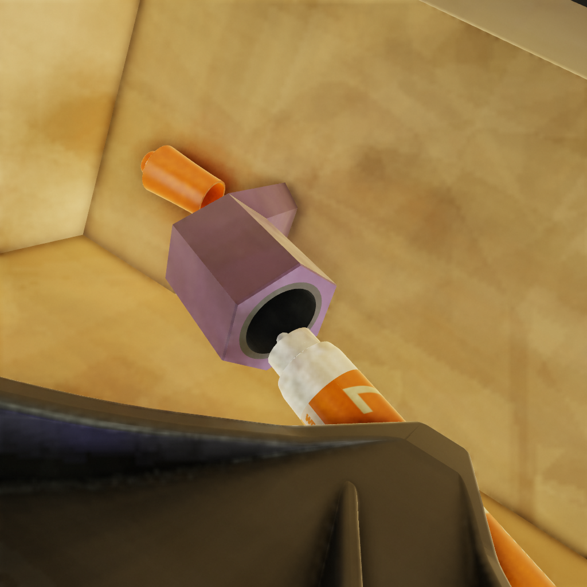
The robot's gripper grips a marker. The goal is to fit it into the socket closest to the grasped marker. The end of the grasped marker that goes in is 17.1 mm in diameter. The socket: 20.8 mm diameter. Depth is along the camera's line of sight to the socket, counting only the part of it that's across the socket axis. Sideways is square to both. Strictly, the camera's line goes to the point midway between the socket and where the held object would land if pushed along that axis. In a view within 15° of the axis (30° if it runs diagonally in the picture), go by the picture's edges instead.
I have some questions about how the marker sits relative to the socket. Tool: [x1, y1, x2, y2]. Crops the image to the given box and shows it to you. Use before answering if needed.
[170, 300, 380, 510]
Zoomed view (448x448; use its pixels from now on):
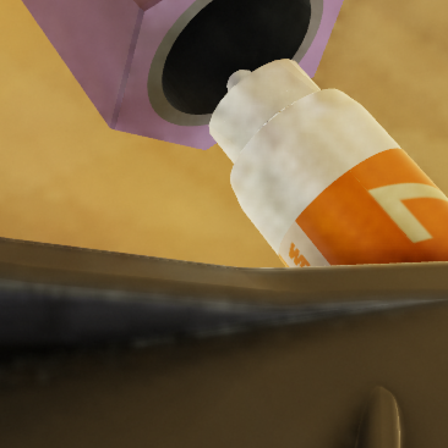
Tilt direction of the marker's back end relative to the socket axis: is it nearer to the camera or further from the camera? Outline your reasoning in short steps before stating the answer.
If it were straight, the marker would be seen about 57° from end-on
It's seen about 64° from end-on
Its back end leans 64 - 57 = 7° further from the camera, so its leading end points nearer to the camera
=> further
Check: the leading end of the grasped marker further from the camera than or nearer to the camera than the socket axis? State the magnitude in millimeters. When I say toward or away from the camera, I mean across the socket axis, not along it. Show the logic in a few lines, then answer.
Leading end at (233, 74), socket at (239, 47)
Gap along the axis ≈ 3.4 mm
Pushed straight in, it lands at (218, 56)
Its miss has a component of 7.1 px nearer to the camera
Scale that way ≈ 4.84 px/mm
Offset = 7.1 / 4.84 = 1.5 mm
=> nearer, 1.5 mm
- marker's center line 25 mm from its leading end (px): (375, 242)
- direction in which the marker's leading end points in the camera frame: [-0.59, -0.65, 0.48]
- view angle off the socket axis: 56°
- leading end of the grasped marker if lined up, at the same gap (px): (254, 65)
